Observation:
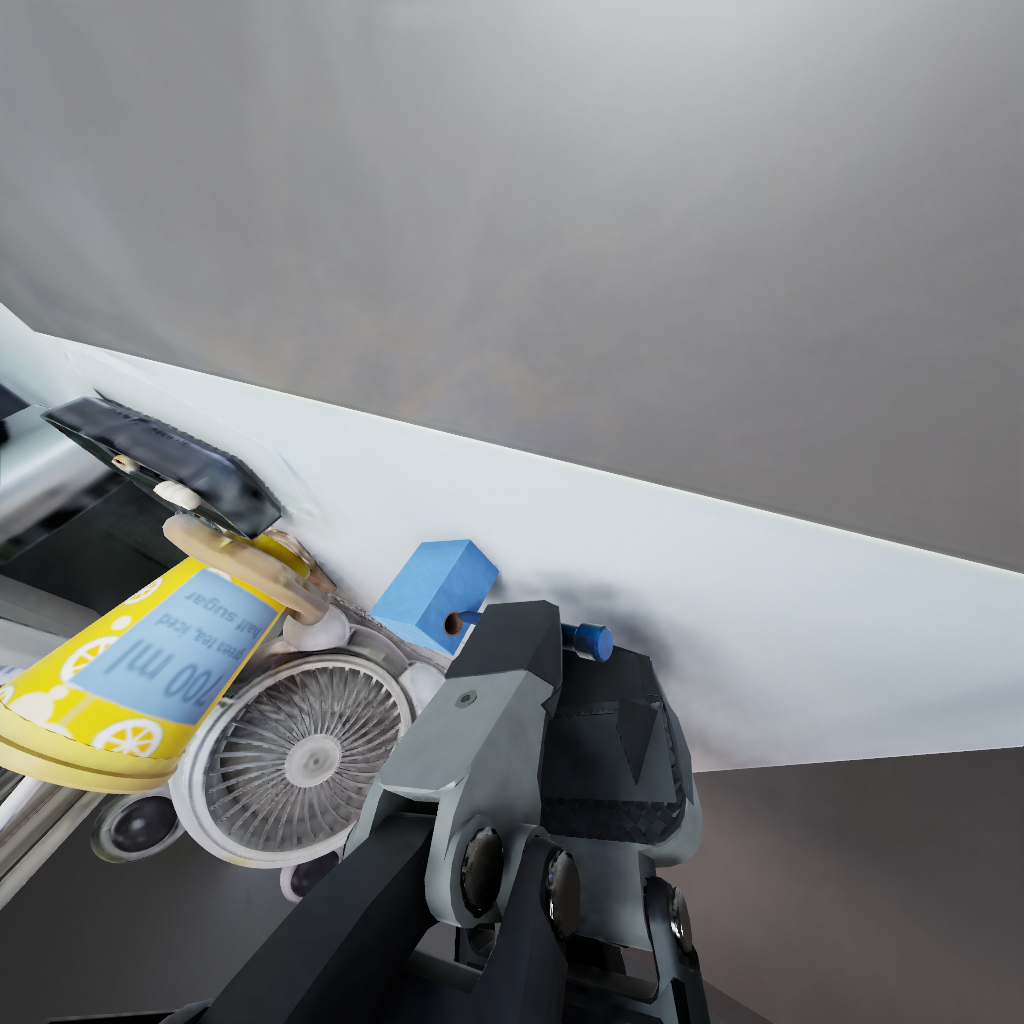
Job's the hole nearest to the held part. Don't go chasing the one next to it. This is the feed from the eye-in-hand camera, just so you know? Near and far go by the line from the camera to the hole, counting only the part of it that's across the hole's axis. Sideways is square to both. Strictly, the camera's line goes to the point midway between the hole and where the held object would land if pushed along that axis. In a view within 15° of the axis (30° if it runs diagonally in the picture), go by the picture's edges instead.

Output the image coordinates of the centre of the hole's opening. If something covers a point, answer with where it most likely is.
(453, 623)
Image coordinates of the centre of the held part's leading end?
(459, 615)
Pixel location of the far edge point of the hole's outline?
(461, 625)
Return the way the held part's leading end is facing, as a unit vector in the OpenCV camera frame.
[-0.72, 0.08, 0.69]
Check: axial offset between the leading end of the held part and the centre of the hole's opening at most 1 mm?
yes
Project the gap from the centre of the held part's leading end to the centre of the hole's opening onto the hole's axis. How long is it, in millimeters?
0.4 mm
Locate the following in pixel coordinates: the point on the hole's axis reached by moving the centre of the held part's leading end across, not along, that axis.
(453, 623)
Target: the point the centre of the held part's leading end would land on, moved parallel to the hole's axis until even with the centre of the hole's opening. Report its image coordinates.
(458, 615)
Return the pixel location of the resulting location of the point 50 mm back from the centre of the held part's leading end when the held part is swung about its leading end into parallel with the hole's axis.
(583, 637)
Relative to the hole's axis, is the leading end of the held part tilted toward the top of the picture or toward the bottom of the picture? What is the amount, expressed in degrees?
up, 1°
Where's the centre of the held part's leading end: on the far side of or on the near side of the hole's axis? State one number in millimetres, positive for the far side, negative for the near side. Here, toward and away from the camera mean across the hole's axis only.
1.5
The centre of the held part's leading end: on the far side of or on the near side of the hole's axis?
far side
